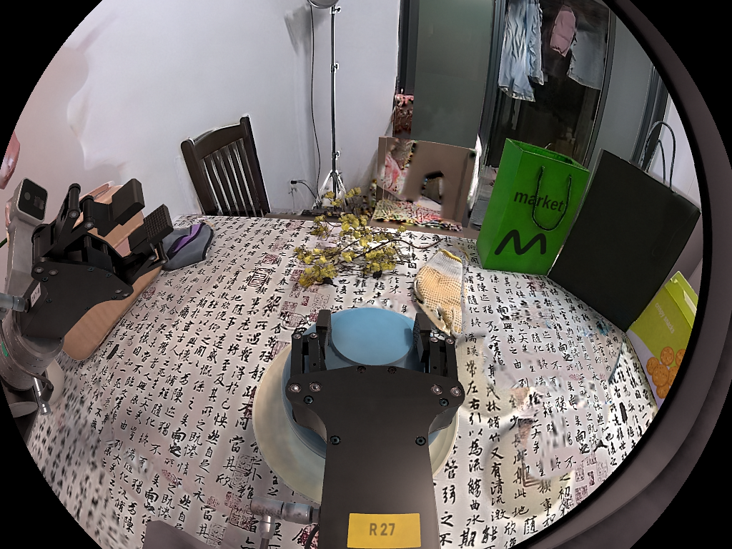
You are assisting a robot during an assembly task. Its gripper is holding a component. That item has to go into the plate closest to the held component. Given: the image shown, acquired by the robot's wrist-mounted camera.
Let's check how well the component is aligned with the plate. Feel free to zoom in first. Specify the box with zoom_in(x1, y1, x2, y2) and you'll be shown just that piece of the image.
zoom_in(70, 139, 480, 549)
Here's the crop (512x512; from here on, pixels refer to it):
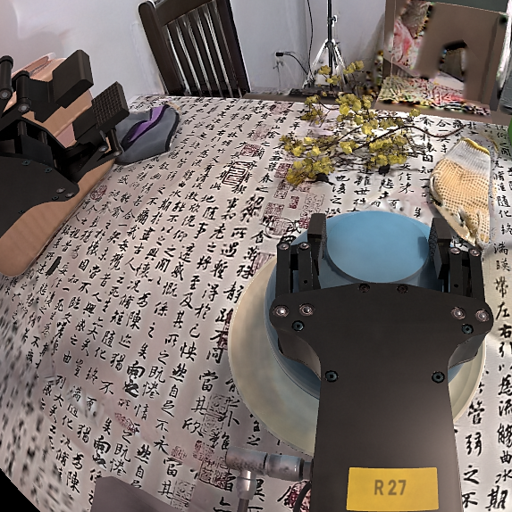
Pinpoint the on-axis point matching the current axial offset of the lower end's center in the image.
x=355, y=324
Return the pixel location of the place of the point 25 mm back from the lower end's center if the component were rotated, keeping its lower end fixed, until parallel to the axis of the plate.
x=371, y=300
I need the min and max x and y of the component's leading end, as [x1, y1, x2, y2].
[266, 243, 472, 412]
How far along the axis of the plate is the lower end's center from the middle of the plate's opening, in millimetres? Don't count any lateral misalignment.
17.1 mm
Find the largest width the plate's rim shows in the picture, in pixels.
251
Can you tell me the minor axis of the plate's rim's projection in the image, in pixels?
226
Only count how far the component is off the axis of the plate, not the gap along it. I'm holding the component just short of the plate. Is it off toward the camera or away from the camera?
It's off away from the camera.
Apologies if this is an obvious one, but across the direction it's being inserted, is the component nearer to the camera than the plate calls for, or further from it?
further
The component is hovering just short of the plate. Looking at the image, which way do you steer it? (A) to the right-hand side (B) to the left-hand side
B
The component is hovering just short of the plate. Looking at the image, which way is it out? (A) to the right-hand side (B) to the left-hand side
A
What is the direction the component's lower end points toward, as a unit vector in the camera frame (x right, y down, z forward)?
[-0.05, 0.85, 0.52]
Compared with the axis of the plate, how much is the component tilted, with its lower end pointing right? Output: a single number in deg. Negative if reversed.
-1.2
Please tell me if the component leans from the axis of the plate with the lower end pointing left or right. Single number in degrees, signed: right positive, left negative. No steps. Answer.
-1.2
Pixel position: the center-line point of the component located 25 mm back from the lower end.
x=372, y=294
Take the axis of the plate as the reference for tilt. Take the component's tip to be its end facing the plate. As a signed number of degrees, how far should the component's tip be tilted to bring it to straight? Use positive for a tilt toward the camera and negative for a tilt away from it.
-10.5°
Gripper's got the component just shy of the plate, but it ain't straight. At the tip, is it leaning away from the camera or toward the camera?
Toward
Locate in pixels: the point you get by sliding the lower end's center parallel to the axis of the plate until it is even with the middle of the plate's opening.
x=370, y=322
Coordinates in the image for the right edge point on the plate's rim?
x=480, y=329
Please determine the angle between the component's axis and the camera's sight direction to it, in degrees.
33.2
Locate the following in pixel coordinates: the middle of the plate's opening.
x=356, y=332
